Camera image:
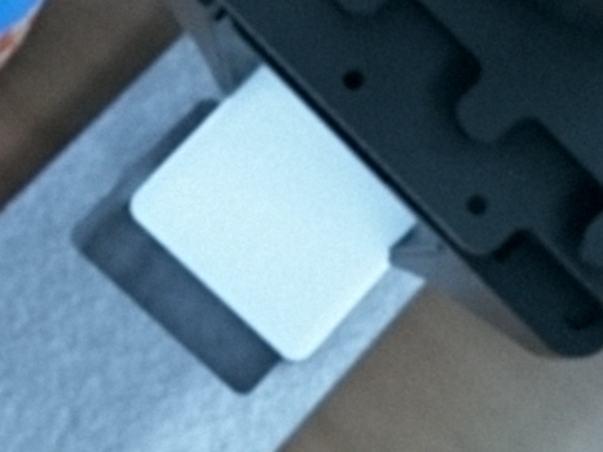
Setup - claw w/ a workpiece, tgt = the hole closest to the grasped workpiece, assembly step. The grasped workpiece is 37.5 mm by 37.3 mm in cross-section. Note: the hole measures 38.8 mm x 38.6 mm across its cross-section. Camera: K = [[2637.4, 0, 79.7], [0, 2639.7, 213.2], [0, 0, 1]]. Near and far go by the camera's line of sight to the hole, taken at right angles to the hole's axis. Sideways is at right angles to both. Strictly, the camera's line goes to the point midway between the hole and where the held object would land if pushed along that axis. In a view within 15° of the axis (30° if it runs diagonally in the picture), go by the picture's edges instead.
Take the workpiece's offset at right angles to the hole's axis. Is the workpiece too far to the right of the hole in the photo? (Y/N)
Y
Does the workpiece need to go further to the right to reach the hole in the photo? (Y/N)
N
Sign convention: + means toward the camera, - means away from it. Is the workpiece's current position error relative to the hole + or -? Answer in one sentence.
The error is -.
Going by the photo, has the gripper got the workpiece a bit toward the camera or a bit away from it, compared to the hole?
A bit away from the camera, 9 mm.
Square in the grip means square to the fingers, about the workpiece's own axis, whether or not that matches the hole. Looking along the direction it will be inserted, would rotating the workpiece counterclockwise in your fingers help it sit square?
No
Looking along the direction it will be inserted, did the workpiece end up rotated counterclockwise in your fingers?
Yes
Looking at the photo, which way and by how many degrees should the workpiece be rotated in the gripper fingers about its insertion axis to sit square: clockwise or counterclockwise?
clockwise, 3°
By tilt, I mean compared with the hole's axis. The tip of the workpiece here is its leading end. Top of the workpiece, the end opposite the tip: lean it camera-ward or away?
Away
